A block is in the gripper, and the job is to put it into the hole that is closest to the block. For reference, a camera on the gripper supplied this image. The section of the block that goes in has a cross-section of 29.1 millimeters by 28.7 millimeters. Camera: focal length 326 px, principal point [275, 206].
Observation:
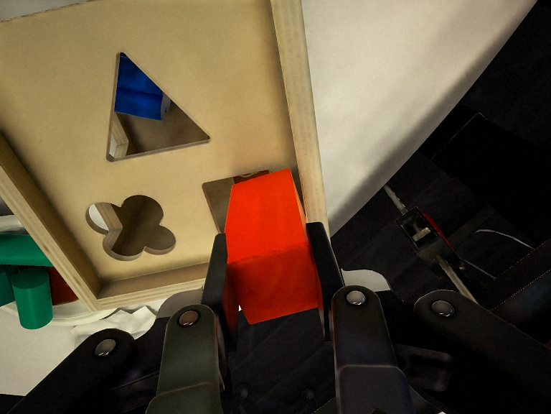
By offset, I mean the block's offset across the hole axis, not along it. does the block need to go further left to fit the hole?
yes
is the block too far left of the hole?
no
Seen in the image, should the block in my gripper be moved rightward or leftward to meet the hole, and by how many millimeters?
Leftward, 12.9 mm
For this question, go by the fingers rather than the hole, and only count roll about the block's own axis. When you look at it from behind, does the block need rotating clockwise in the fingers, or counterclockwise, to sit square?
clockwise
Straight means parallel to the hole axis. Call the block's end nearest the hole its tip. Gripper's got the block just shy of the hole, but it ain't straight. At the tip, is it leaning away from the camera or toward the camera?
Away
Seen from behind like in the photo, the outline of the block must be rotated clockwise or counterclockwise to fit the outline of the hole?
clockwise
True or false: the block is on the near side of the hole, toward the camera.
True
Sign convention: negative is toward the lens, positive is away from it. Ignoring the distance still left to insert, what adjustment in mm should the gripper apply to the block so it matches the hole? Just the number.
5.9
